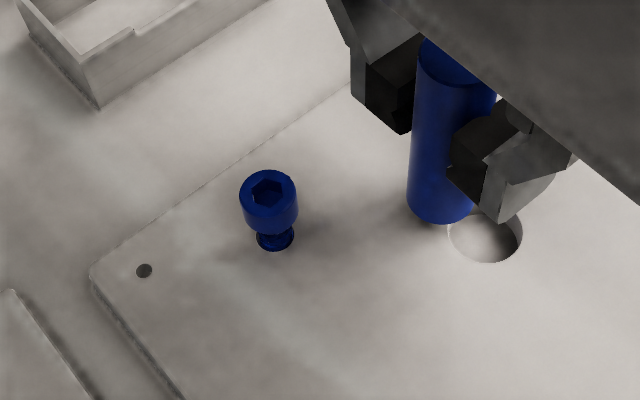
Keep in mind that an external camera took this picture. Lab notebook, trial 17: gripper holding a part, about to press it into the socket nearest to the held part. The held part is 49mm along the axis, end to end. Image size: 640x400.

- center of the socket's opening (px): [485, 230]
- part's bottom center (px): [440, 196]
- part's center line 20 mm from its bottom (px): [447, 145]
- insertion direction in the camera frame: [0.06, 0.52, 0.85]
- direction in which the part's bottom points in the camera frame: [0.04, 0.54, 0.84]
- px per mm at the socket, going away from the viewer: 3.7
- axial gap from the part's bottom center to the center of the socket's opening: 4.7 mm
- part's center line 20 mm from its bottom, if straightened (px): [445, 148]
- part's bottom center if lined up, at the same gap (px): [487, 220]
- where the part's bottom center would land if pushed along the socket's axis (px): [439, 206]
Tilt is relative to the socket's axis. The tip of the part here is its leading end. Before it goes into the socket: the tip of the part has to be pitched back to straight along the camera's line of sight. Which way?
Away from the lens
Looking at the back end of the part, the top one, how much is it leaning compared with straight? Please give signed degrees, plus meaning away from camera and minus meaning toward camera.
+2°
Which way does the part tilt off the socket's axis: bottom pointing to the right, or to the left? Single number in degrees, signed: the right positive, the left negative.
-1
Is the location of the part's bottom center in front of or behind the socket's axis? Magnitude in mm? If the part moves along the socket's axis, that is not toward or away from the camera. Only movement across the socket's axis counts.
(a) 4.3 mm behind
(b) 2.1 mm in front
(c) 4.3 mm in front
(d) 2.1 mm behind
a
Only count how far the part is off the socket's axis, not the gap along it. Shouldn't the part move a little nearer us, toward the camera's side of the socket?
Yes
